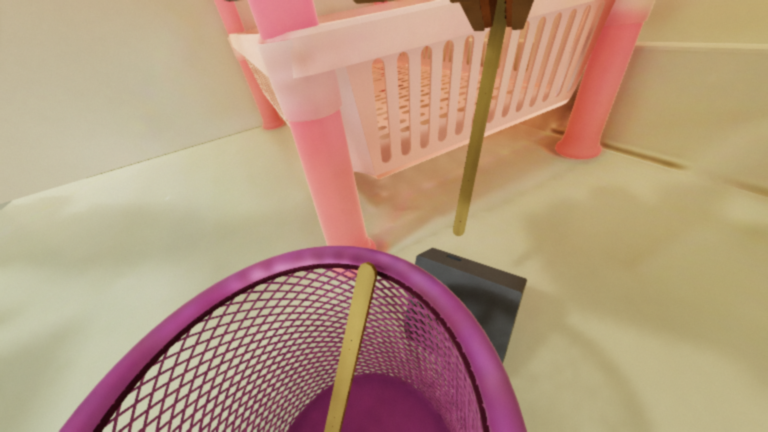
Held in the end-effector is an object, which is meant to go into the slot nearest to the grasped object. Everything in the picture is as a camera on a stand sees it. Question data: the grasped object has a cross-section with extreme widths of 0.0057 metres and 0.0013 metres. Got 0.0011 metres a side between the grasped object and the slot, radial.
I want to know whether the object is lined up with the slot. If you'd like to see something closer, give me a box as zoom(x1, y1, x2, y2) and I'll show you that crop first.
zoom(400, 170, 510, 280)
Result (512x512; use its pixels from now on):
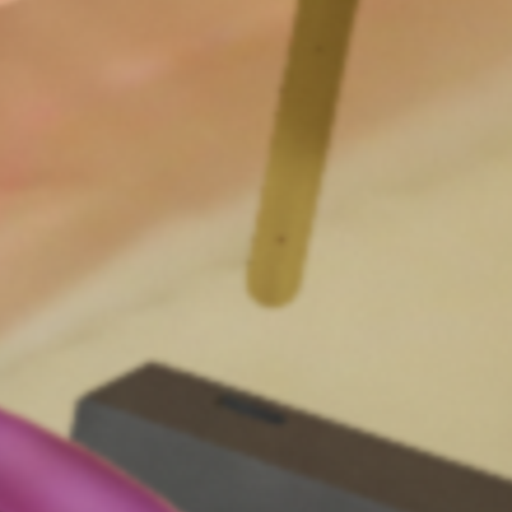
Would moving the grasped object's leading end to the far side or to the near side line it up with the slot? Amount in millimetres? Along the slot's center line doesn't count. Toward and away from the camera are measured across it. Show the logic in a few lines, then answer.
Leading end at [268, 305], slot at [250, 410]
Gap along the axis ≈ 12.2 mm
Pushed straight in, it lands at [245, 408]
Its miss has a component of 0.6 px to the far side
Scale that way ≈ 2.84 px/mm
Offset = 0.6 / 2.84 = 0.2 mm
=> 0.2 mm to the near side
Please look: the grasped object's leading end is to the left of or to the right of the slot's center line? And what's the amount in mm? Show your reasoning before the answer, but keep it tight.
Leading end at [268, 305], slot at [250, 410]
Gap along the axis ≈ 12.2 mm
Pushed straight in, it lands at [245, 408]
Its miss has a component of 5.0 px left
Scale that way ≈ 9.28 px/mm
Offset = 5.0 / 9.28 = 0.5 mm
=> 0.5 mm left
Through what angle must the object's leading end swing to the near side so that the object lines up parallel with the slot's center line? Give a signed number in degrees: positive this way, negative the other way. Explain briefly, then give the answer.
If it were straight, the object would be seen about 76° from end-on
It's seen about 69° from end-on
Its back end leans 76 - 69 = 7° to the near side, so its leading end points to the far side
=> 7
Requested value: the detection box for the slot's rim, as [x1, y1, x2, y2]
[211, 395, 289, 425]
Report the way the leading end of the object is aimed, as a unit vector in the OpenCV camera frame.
[-0.09, 0.94, 0.33]
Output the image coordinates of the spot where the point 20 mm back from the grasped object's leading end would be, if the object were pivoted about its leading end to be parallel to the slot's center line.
[306, 127]
